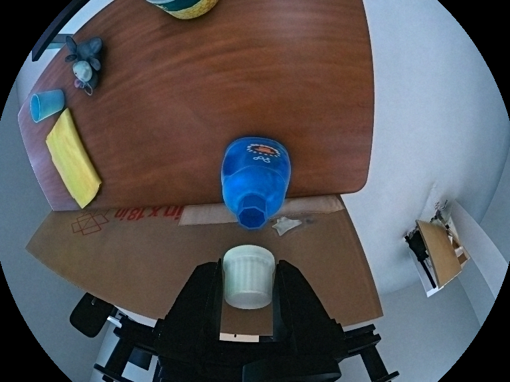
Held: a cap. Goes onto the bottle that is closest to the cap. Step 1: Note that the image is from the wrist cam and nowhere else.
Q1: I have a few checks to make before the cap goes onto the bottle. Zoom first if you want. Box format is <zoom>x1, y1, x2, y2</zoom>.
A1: <zoom>180, 170, 330, 320</zoom>
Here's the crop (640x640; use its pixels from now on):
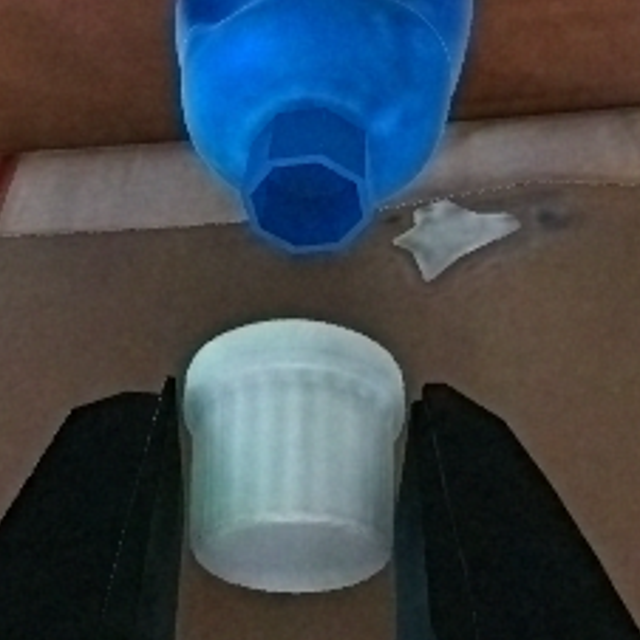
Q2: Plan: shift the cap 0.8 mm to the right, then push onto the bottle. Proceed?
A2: Not yet. That move goes the wrong way. Tilt the cap's back end 4° to the left, pivoting on its leading end. Shift the cap 0.8 mm to the left. Then push it straight on.
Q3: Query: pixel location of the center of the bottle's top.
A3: (306, 206)
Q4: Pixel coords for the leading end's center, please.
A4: (294, 383)
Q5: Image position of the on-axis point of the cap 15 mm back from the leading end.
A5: (292, 490)
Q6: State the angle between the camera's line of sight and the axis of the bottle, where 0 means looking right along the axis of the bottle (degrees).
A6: 41
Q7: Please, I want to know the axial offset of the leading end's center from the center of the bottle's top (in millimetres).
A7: 34.2
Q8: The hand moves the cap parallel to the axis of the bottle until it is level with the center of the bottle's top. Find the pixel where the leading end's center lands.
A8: (312, 203)
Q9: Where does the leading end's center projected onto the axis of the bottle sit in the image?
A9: (288, 386)
